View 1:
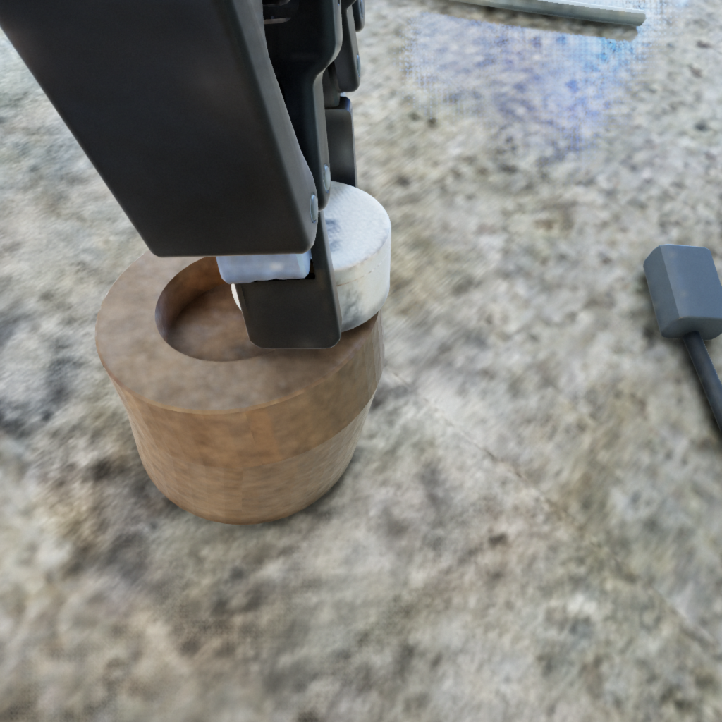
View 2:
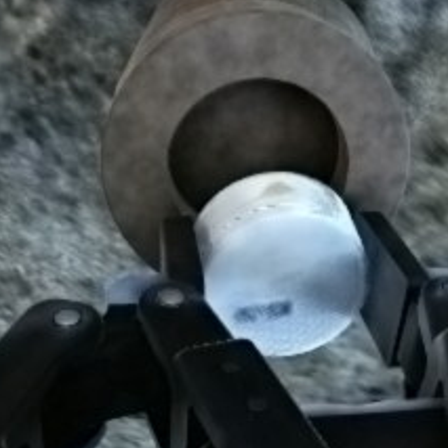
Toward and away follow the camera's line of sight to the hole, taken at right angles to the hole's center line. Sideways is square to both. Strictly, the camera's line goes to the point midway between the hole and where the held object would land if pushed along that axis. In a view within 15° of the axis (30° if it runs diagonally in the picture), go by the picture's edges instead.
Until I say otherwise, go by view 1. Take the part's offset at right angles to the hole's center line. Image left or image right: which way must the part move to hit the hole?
Image left
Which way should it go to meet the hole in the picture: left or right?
Left
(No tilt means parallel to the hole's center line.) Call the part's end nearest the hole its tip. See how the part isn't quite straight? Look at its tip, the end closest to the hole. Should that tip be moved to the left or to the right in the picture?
Right
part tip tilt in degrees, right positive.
-6
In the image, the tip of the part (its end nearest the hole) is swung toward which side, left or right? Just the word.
left
